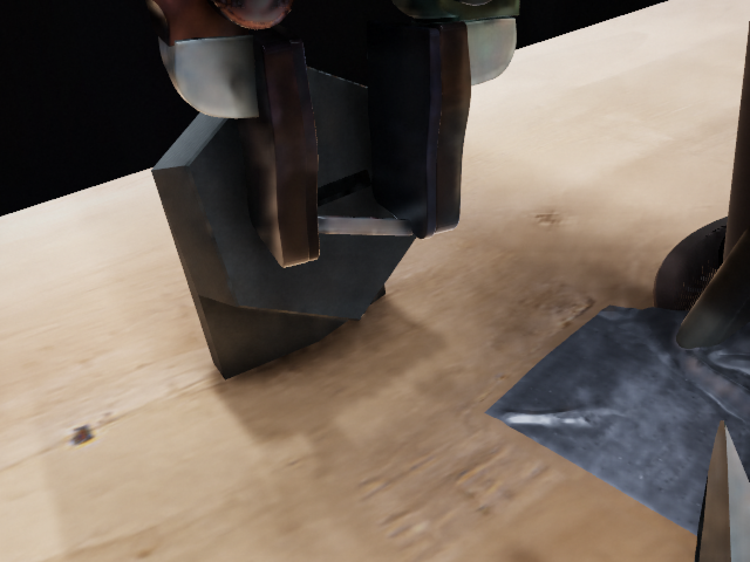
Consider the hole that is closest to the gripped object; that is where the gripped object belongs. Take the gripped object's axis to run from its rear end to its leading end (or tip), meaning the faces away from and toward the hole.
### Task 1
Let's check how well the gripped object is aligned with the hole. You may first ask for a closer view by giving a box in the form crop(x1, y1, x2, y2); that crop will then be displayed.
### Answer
crop(210, 150, 400, 340)
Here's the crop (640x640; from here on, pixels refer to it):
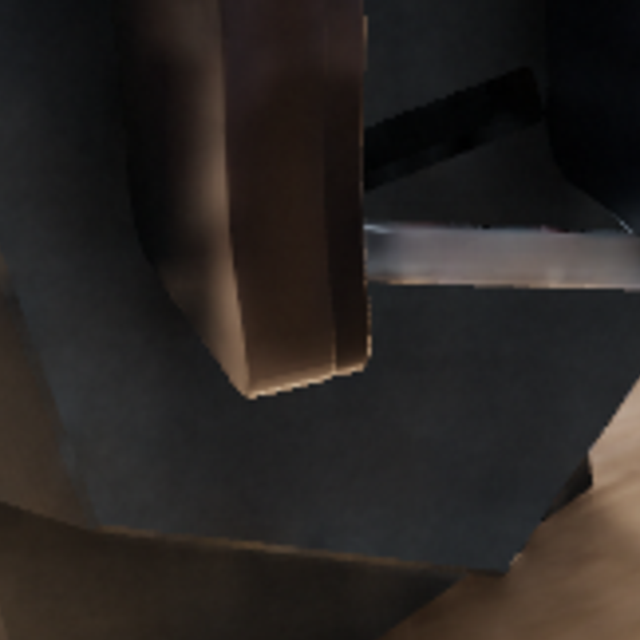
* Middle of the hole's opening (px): (376, 155)
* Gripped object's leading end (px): (440, 249)
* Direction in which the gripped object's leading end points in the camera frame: [-0.56, -0.12, 0.82]
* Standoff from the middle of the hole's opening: 9.8 mm
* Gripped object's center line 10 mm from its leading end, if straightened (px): (537, 254)
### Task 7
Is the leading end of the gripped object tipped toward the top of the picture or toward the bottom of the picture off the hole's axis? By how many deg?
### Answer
1.4° up
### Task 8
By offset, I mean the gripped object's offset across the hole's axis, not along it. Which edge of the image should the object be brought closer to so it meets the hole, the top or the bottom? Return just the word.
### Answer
top
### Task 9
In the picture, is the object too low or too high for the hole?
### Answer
It's too low in the picture.
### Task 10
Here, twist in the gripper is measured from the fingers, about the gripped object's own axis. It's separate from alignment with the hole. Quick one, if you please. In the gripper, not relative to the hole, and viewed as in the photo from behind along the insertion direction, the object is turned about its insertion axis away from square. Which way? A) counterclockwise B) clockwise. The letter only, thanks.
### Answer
B
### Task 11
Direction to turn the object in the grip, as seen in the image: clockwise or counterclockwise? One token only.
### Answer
counterclockwise
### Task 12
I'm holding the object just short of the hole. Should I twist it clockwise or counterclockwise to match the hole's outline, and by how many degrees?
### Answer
Counterclockwise, 21.9 degrees.
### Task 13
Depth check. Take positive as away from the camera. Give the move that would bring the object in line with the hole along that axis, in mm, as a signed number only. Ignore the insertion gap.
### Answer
+1.3
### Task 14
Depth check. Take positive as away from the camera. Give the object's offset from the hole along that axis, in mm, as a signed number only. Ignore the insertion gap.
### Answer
-1.3
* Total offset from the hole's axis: 5.5 mm
